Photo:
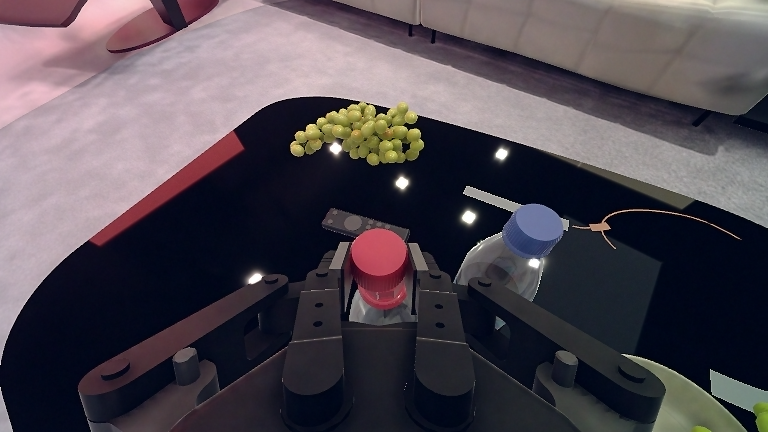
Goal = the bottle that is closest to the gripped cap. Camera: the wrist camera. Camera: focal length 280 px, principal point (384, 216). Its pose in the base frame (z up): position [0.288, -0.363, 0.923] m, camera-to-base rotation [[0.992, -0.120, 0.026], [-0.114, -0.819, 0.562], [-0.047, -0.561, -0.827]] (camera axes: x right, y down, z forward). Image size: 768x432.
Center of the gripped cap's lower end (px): (378, 265)
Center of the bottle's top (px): (382, 271)
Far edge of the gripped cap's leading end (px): (375, 242)
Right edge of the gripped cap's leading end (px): (406, 262)
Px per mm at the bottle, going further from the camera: 1.7
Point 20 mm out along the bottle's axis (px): (380, 256)
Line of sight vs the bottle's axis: 23 deg
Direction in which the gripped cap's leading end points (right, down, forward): [-0.02, 0.61, 0.79]
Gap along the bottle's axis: 6.6 mm
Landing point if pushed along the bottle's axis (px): (379, 270)

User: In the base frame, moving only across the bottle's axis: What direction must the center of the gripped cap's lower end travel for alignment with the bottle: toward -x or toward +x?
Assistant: +x

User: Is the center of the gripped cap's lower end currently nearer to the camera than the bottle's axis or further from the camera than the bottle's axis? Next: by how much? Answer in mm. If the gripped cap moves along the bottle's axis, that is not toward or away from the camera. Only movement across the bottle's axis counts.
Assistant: Further, 1.0 mm

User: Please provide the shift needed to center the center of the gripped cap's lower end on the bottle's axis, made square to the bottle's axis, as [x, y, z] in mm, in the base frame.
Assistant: [1.7, -1.0, 0.0]

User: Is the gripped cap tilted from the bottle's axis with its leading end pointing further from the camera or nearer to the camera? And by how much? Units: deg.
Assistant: Nearer, 3 deg

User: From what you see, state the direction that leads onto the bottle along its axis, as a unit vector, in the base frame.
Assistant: [0.00, 0.00, -1.00]
